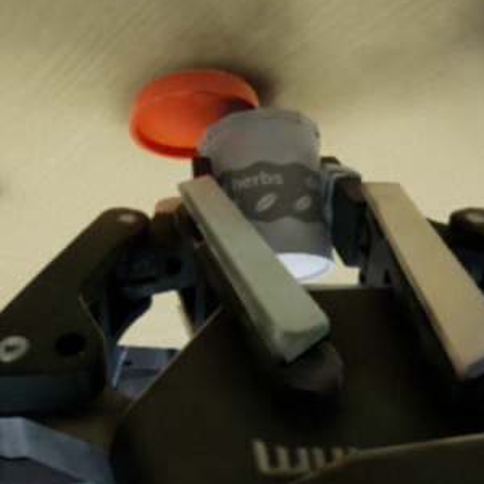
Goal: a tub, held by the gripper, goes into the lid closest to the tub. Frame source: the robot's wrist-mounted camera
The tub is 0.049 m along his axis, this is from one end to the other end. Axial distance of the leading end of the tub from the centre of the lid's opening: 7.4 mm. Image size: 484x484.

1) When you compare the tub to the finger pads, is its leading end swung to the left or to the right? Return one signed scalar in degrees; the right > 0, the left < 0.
-1.1
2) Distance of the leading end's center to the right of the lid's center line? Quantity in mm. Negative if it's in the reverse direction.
23.0
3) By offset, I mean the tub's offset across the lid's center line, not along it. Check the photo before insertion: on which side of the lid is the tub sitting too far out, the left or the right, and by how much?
The right, 23.0 mm
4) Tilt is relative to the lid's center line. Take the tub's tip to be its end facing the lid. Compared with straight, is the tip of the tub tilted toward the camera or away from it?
The tip is tilted 1.6° away from the camera.
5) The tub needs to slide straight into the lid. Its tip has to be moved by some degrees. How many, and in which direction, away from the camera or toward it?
1.6 degrees, toward the camera.
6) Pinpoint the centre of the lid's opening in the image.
(195, 129)
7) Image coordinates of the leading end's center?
(257, 142)
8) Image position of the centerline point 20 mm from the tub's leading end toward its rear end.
(264, 189)
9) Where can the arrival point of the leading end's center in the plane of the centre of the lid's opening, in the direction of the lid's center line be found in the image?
(254, 125)
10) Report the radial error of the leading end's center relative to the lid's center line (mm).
23.1
